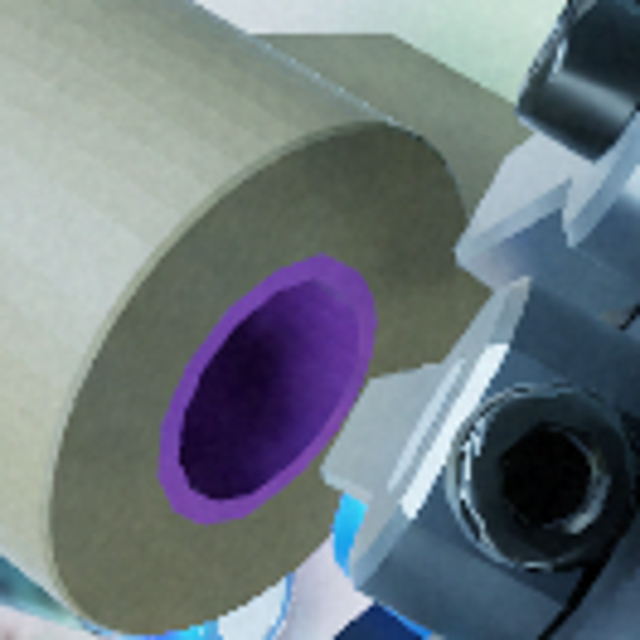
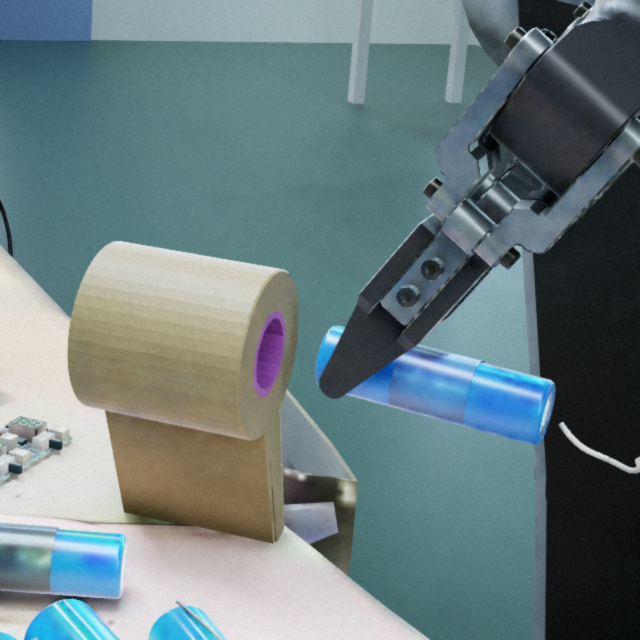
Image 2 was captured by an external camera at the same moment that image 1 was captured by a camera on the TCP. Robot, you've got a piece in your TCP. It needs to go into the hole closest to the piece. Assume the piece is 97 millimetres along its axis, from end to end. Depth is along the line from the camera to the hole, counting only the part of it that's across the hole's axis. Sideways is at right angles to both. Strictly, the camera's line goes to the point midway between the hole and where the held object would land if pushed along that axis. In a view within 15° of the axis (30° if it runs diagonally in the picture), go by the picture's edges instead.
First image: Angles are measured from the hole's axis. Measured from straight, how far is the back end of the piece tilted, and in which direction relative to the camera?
4°, away from the camera

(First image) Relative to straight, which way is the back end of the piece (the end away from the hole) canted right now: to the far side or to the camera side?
Far side

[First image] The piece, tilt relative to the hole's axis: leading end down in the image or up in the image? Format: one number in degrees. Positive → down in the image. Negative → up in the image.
-2

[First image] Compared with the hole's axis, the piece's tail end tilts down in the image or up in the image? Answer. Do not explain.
Down

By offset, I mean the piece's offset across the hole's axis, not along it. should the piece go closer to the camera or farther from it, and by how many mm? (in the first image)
farther from the camera, 2.7 mm

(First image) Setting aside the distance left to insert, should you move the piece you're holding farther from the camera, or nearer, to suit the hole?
Farther
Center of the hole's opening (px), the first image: (274, 391)
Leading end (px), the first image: (404, 477)
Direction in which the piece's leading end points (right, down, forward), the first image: [-0.74, -0.53, 0.42]
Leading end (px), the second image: (326, 355)
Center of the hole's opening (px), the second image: (269, 355)
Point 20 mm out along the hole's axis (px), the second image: (337, 368)
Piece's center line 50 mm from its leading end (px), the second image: (497, 400)
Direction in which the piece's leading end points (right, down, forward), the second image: [-0.92, -0.24, 0.30]
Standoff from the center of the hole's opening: 16.2 mm
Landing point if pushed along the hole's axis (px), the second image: (271, 345)
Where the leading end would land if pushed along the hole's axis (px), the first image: (262, 377)

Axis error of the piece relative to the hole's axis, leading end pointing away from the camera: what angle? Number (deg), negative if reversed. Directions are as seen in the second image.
1
